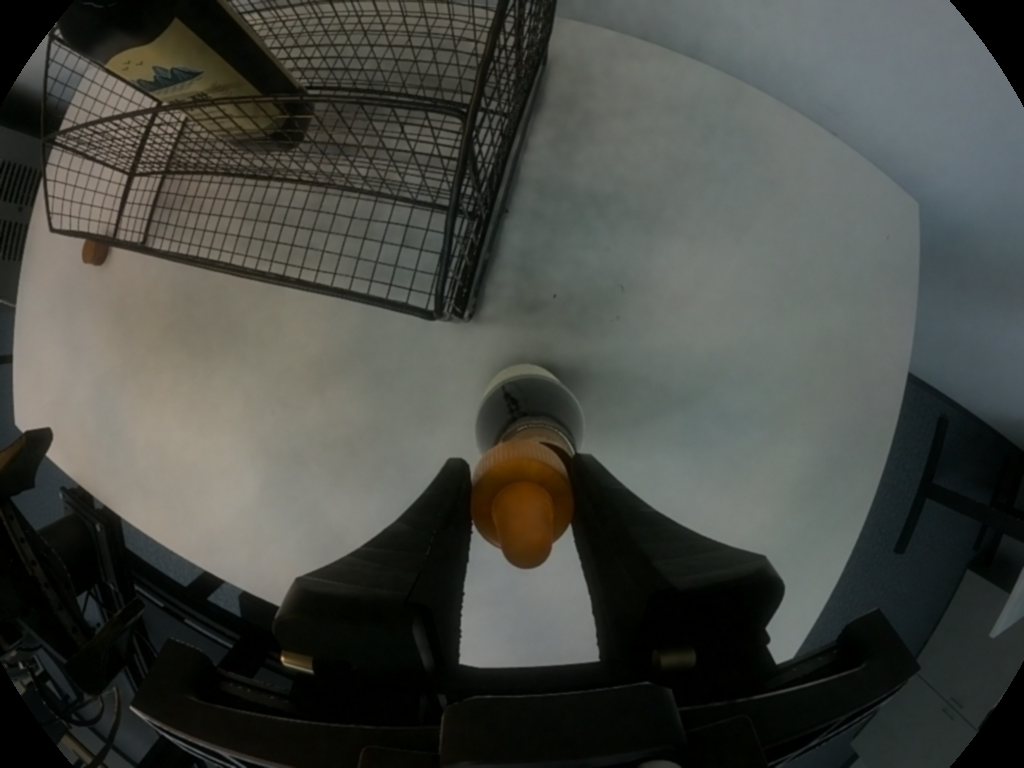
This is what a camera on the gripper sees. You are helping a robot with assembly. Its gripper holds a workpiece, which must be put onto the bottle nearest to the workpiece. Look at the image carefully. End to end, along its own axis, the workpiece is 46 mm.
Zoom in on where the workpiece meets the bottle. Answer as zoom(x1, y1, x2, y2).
zoom(440, 370, 630, 560)
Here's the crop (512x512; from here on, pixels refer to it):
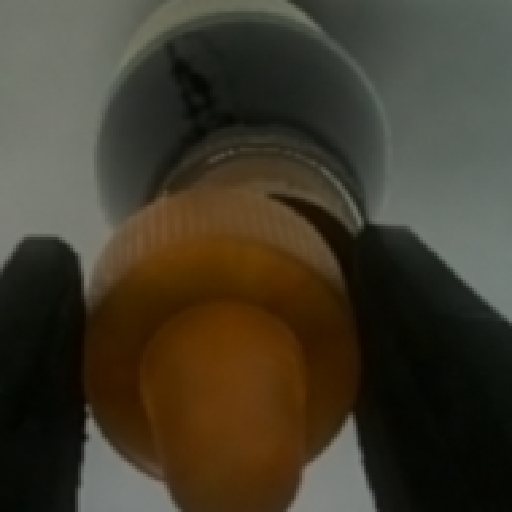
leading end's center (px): (215, 311)
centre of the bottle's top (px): (268, 291)
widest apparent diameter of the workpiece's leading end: 259 px
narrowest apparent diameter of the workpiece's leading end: 240 px
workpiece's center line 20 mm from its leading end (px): (222, 376)
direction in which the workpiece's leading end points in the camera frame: [-0.02, -0.10, 1.00]
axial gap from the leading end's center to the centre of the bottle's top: 3.9 mm
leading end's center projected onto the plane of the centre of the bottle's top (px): (214, 300)
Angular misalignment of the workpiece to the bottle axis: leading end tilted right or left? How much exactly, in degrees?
1° left
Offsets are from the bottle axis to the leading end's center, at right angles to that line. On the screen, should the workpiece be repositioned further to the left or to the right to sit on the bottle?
It should be repositioned further to the right.
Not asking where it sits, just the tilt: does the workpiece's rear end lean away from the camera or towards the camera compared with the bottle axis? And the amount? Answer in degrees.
1° towards
